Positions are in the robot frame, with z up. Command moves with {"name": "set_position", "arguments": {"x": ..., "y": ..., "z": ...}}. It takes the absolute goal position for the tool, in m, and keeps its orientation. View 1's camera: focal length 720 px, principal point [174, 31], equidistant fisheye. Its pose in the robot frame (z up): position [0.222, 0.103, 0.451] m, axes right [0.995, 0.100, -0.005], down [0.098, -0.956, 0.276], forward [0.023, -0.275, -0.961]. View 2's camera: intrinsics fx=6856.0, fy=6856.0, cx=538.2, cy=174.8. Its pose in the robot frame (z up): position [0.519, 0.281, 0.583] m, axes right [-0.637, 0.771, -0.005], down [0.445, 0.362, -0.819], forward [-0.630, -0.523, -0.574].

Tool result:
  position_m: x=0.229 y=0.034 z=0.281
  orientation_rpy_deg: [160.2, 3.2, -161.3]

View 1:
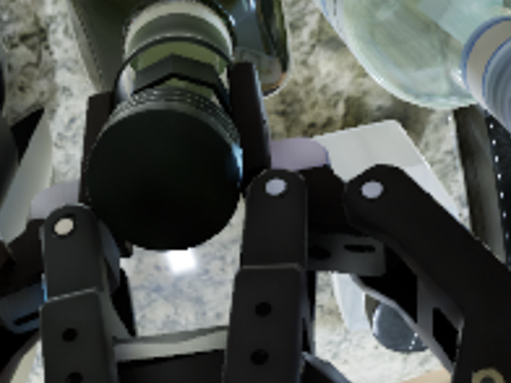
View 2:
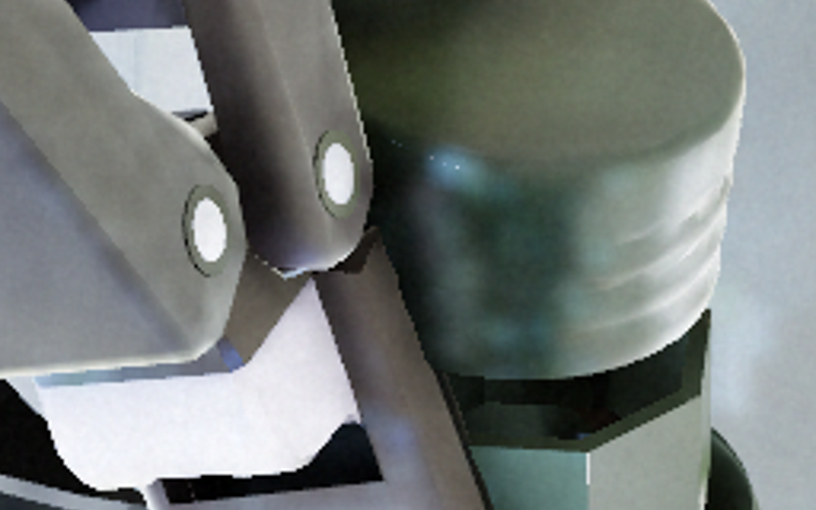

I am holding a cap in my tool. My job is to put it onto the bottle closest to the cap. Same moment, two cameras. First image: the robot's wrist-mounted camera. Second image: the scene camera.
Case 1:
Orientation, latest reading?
[160.2, 3.2, -161.3]
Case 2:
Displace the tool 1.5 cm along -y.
{"name": "set_position", "arguments": {"x": 0.229, "y": 0.019, "z": 0.281}}
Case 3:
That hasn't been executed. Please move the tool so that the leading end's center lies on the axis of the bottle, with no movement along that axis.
{"name": "set_position", "arguments": {"x": 0.230, "y": 0.039, "z": 0.281}}
